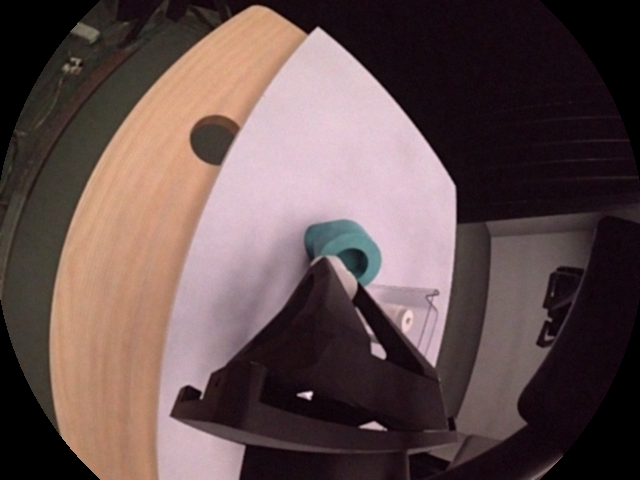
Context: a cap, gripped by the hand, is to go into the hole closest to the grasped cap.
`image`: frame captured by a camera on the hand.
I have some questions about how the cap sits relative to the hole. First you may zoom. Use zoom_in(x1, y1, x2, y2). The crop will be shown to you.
zoom_in(260, 200, 390, 330)
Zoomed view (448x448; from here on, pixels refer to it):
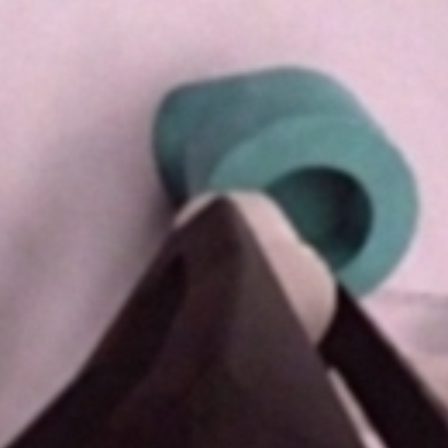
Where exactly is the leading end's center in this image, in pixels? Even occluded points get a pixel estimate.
[229, 244]
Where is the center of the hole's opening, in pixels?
[311, 224]
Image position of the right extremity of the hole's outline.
[373, 203]
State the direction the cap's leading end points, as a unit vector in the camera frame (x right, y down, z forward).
[-0.16, -0.30, 0.94]
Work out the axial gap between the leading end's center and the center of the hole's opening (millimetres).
3.6 mm
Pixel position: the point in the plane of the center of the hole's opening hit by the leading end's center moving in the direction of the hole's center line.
[227, 236]
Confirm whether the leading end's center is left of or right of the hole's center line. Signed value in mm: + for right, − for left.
-16.9
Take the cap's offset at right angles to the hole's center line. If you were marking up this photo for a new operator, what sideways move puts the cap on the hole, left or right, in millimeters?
Right, 16.9 mm
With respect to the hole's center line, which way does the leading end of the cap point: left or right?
left
